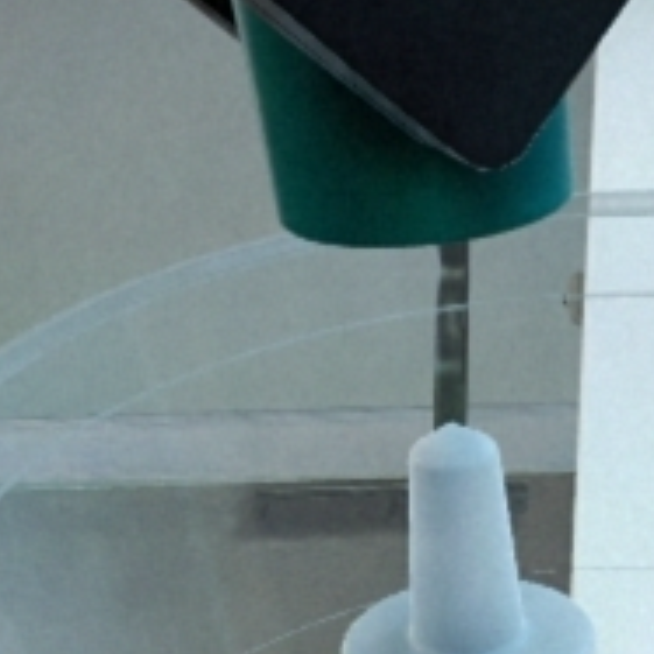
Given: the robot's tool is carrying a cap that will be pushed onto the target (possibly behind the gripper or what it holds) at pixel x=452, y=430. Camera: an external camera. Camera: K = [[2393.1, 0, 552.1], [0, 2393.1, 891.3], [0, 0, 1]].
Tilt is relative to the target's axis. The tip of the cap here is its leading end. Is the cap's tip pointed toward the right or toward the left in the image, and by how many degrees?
Toward the right, 3°
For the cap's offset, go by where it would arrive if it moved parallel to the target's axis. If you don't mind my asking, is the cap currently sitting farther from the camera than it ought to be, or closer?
closer
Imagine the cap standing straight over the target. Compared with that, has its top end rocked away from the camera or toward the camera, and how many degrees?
Away from the camera, 3 degrees.
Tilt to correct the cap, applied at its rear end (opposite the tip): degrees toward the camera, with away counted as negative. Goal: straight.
3°
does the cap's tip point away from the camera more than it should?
no
